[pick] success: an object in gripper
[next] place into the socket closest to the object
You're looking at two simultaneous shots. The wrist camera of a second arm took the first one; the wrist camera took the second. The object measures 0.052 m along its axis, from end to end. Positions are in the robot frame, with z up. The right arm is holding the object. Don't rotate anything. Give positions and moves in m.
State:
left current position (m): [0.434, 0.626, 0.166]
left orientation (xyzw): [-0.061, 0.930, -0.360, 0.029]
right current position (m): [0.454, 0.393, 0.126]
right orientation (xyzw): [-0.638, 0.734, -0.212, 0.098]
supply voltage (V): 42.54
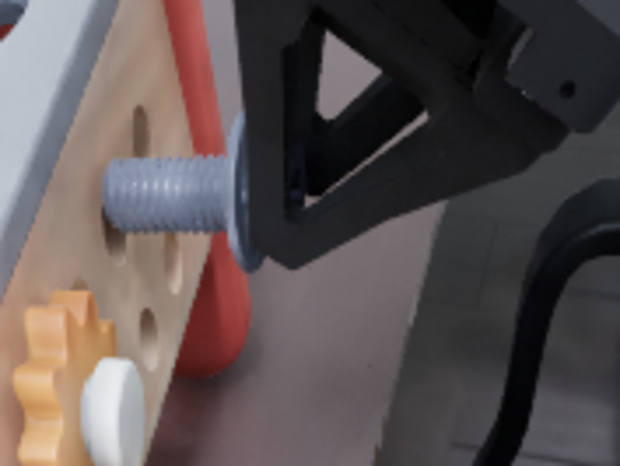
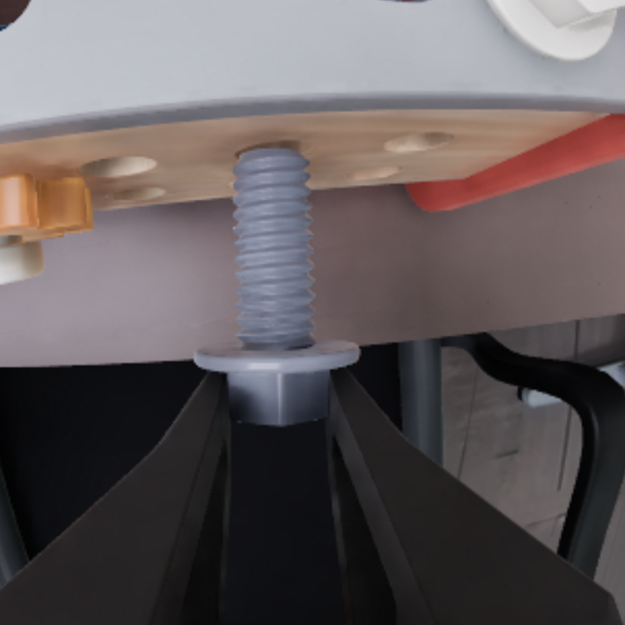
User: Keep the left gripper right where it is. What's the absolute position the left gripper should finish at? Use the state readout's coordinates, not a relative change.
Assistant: [0.434, 0.626, 0.166]
